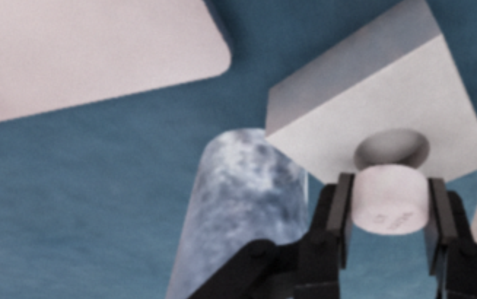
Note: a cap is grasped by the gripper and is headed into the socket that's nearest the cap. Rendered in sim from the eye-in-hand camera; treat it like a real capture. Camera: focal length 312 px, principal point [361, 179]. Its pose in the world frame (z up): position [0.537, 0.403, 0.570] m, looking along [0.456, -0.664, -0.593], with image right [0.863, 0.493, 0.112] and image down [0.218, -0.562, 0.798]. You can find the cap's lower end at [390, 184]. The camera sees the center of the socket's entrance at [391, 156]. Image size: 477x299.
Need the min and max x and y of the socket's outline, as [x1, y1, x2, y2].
[353, 127, 429, 179]
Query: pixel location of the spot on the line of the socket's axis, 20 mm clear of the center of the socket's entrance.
[399, 191]
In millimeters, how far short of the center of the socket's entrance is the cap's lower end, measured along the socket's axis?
13.6 mm
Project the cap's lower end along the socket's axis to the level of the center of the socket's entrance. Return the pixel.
[385, 161]
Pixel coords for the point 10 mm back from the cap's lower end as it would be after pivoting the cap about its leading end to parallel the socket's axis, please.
[394, 203]
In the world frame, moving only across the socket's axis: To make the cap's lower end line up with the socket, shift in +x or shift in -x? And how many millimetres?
+x, 0.7 mm
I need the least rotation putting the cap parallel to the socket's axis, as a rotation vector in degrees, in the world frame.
[-10, 6, 0]
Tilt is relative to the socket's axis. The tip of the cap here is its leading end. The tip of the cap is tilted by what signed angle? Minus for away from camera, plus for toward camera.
+3°
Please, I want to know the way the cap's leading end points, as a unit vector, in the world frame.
[0.11, 0.17, -0.98]
